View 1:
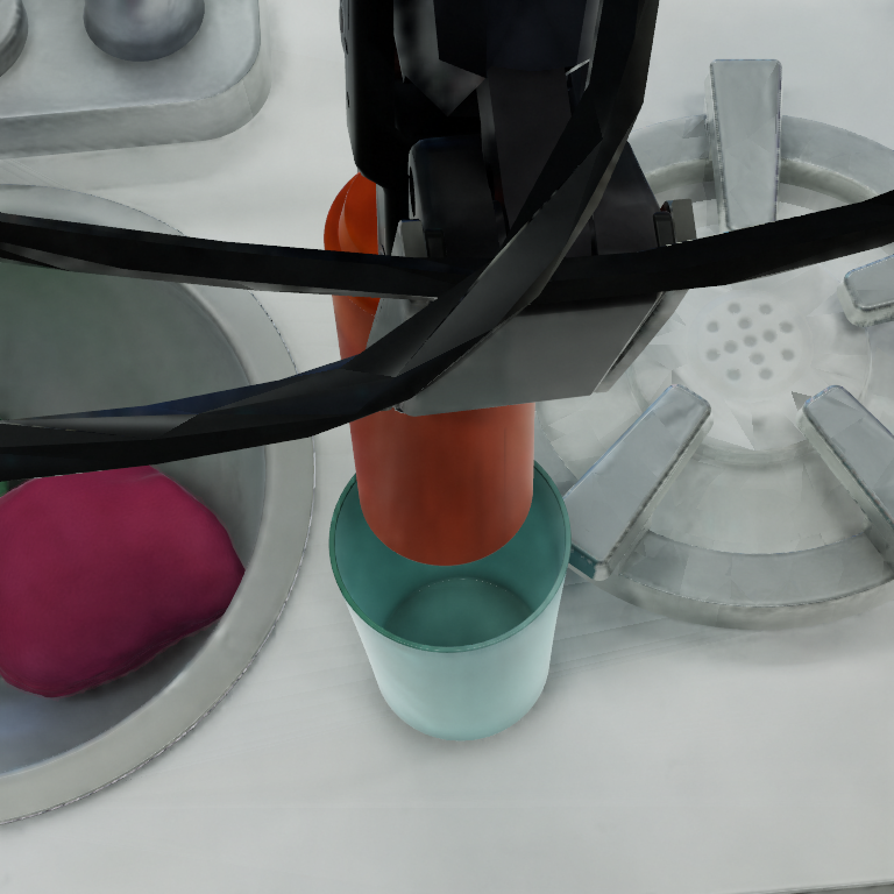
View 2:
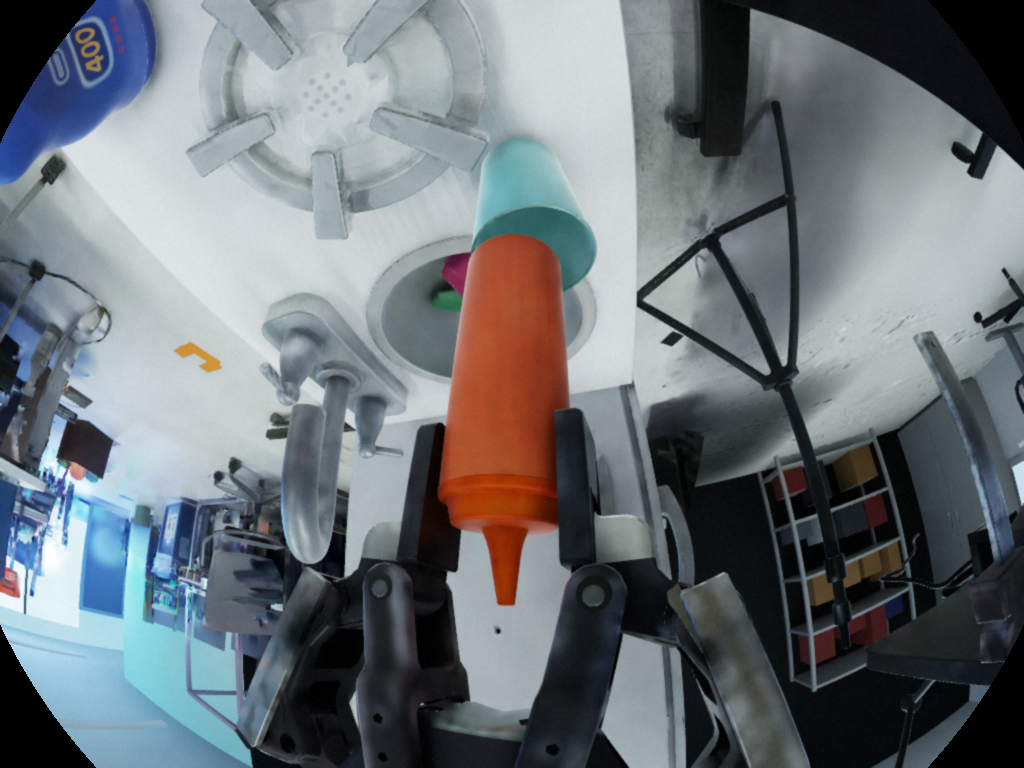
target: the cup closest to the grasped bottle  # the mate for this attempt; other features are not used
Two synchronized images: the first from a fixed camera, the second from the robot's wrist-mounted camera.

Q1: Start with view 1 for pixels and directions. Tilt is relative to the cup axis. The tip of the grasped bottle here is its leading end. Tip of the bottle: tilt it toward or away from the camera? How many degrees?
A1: Away, 5°
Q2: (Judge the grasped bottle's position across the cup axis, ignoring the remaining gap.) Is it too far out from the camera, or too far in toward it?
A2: Too far out from the camera, 7.9 mm.
